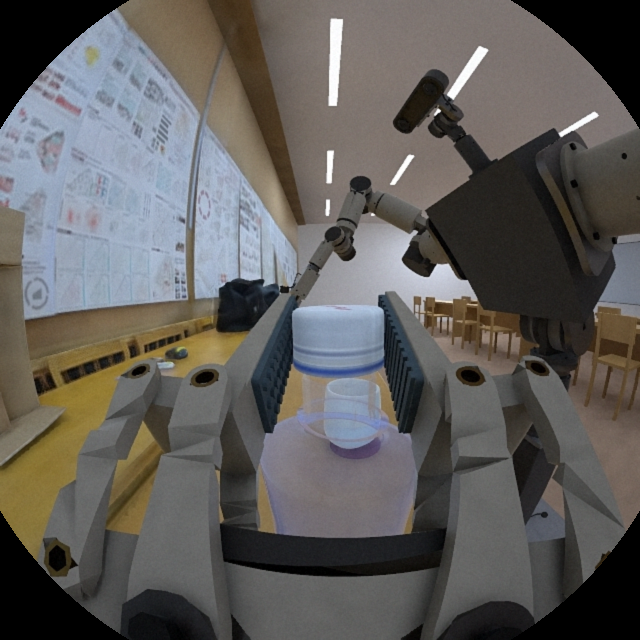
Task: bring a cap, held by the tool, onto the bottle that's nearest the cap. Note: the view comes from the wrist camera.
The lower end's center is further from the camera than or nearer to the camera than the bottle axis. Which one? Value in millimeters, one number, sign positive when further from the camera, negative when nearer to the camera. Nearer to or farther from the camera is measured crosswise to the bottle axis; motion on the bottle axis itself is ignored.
1.6

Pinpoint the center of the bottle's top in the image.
(338, 373)

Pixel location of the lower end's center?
(338, 363)

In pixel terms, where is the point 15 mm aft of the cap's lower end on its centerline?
(338, 323)

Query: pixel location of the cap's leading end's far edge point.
(338, 352)

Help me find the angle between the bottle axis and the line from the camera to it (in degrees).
72°

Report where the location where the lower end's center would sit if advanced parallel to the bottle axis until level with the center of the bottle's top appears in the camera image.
(338, 372)

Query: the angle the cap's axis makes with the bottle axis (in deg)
0°
